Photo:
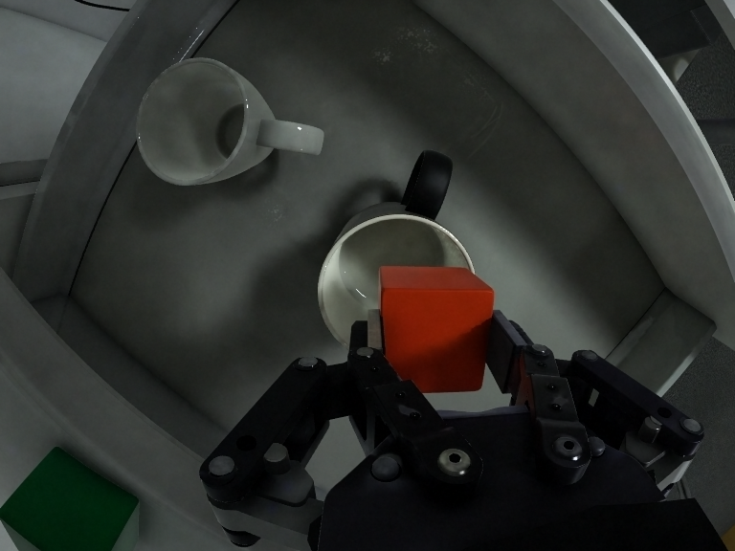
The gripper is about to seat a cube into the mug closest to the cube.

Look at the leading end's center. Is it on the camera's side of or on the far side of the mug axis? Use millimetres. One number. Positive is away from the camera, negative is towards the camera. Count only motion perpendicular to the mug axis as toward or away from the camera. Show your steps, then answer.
Leading end at [421, 310], mug at [397, 295]
Gap along the axis ≈ 3.2 mm
Pushed straight in, it lands at [420, 307]
Its miss has a component of 18.2 px away from the camera
Scale that way ≈ 1.66 px/mm
Offset = 18.2 / 1.66 = 11.0 mm
Final answer: 11.0
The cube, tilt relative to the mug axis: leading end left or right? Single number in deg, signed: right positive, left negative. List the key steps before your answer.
Leading end at [421, 310]
30 mm back along its center line: [429, 329]
If it were straight, that would be at [429, 333]
The difference has a component of 1.7 px right
At about 2.07 px/mm, that's 1.7 / 2.07 = 0.8 mm
Its back end leans asin(0.8 / 30) = 2° that way, so its leading end points left
Final answer: -2
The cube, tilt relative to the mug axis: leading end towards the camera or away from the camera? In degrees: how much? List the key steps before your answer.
If it were straight, the cube would be seen about 23° from end-on
It's seen about 20° from end-on
Its back end leans 23 - 20 = 3° towards the camera, so its leading end points away from the camera
Final answer: 3 degrees away
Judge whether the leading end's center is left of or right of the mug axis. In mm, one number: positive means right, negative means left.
10.3
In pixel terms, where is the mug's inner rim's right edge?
[471, 274]
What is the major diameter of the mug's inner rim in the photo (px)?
151
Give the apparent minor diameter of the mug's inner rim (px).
141
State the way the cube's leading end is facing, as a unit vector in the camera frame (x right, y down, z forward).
[0.00, -0.22, 0.98]
